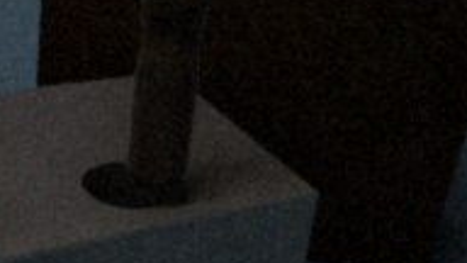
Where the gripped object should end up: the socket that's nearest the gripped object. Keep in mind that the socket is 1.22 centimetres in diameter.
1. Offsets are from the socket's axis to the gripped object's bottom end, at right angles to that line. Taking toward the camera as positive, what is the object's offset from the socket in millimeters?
1.8 mm
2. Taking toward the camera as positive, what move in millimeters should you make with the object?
-1.8 mm
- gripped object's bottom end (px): (155, 178)
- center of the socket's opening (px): (130, 184)
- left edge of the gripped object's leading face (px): (124, 174)
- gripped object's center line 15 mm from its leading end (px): (167, 71)
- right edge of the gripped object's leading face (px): (186, 181)
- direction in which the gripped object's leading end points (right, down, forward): [-0.22, 0.81, 0.54]
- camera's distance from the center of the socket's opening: 14.6 cm
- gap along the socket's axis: 2.4 mm
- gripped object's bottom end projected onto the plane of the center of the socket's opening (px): (154, 194)
